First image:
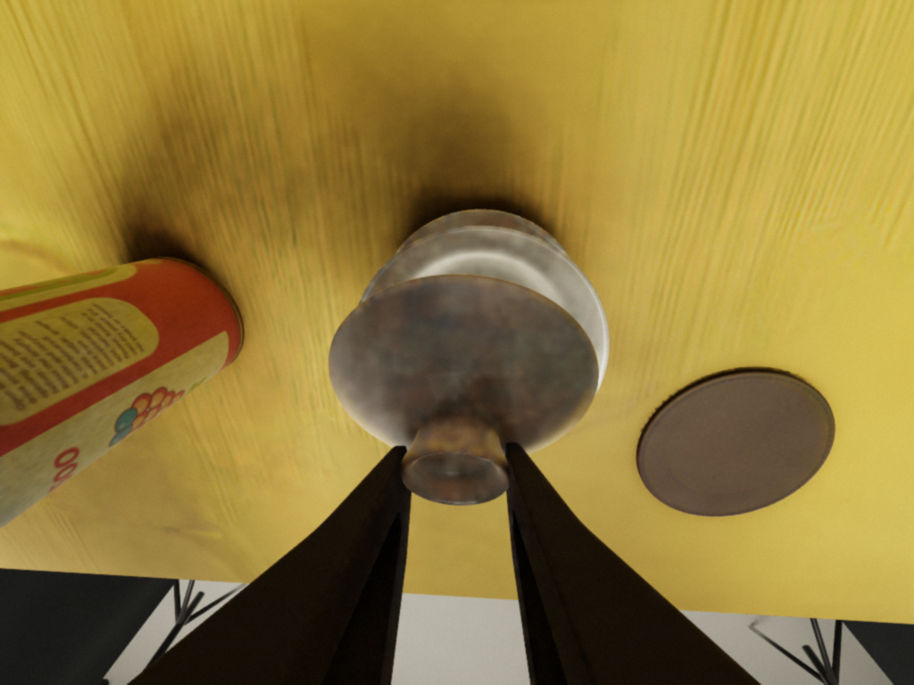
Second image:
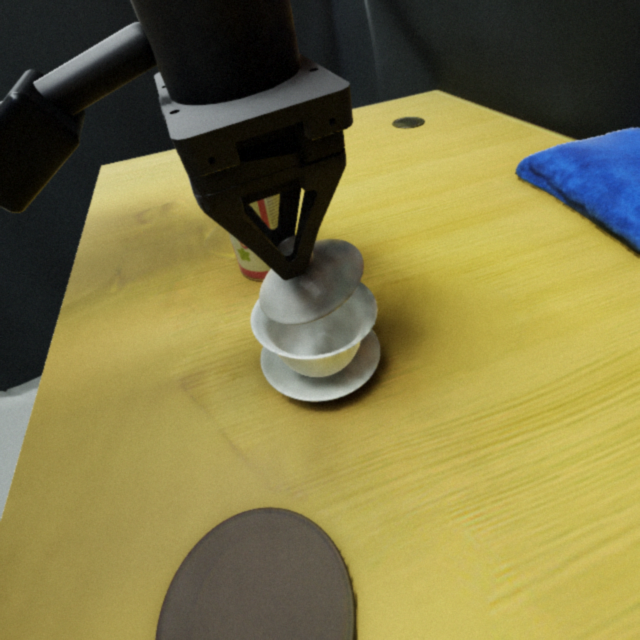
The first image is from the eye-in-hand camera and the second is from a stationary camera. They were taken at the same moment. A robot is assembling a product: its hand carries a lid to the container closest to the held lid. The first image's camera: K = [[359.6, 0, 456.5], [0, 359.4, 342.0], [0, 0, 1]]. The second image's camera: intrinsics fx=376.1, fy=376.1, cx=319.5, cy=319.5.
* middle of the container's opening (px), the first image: [478, 358]

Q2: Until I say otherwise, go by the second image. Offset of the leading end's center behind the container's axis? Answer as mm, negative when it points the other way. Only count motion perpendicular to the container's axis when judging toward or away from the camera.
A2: 5
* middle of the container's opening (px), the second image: [313, 310]
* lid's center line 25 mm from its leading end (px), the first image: [455, 466]

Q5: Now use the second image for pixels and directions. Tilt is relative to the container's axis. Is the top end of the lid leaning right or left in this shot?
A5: Left.

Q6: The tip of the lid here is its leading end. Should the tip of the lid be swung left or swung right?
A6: It should be swung left.
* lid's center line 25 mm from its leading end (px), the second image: [293, 252]
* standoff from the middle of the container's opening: 22 mm
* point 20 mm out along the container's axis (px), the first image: [476, 388]

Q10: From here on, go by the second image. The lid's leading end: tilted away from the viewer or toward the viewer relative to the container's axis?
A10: away

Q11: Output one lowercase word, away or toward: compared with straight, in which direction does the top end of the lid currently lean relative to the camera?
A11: toward
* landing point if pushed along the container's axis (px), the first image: [465, 353]
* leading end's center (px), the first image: [461, 386]
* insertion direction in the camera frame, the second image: [0.11, 0.72, 0.69]
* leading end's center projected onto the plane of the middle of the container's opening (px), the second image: [314, 305]

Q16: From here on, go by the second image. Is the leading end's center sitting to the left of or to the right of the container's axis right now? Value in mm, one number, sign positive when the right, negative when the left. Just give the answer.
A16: 1

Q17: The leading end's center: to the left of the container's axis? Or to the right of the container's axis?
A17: right
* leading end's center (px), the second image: [310, 280]
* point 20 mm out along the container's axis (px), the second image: [309, 287]
